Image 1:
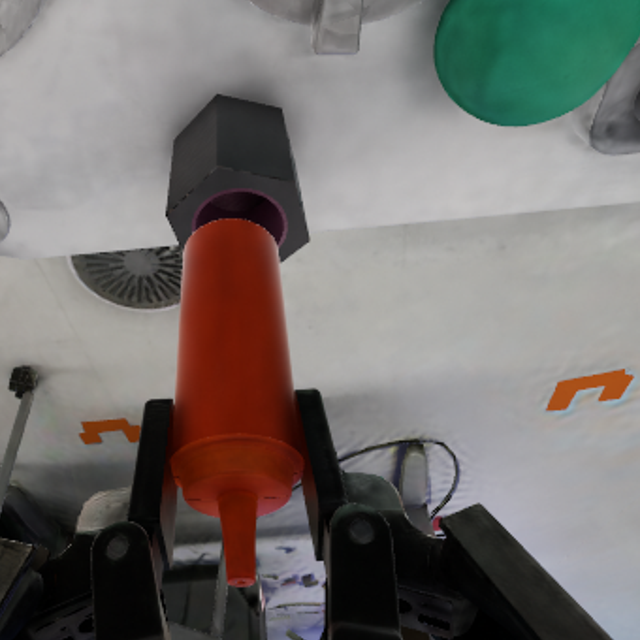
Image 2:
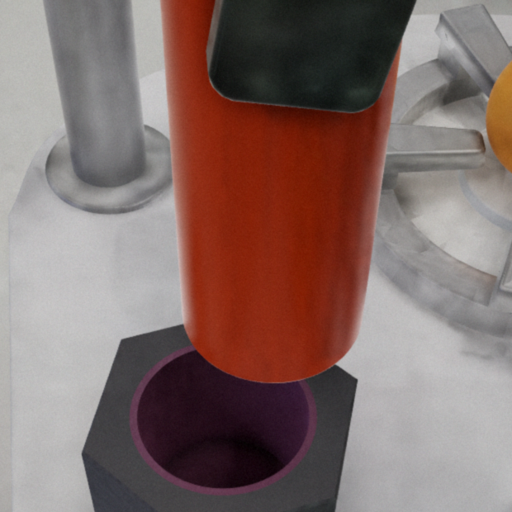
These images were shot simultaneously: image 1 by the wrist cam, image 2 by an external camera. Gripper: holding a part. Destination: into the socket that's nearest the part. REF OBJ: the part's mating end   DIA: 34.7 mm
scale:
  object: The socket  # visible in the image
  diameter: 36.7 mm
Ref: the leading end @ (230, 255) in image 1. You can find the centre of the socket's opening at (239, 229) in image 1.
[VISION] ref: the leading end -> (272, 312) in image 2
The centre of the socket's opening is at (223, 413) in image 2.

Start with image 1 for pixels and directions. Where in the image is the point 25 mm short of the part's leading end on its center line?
(232, 304)
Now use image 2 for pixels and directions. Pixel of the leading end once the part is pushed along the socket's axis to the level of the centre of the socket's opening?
(268, 397)
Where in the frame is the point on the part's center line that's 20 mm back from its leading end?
(274, 240)
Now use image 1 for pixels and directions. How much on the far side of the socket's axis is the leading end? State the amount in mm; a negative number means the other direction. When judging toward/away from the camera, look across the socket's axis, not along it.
-9.9
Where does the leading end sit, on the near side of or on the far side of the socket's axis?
Near side
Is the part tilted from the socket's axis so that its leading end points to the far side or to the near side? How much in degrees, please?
1° to the near side
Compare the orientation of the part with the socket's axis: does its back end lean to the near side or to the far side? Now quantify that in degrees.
1° to the far side
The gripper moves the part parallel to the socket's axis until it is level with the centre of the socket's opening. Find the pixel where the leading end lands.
(229, 210)
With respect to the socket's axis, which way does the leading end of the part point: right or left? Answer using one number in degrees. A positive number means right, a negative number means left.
0
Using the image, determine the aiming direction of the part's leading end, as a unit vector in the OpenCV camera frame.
[-0.01, -0.71, 0.70]
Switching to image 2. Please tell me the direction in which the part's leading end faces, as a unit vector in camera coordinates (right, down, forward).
[-0.01, 0.56, 0.83]
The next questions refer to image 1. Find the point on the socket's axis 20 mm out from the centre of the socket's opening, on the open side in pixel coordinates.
(241, 260)
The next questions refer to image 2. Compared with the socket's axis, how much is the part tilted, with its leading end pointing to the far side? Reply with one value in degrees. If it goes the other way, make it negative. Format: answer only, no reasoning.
0
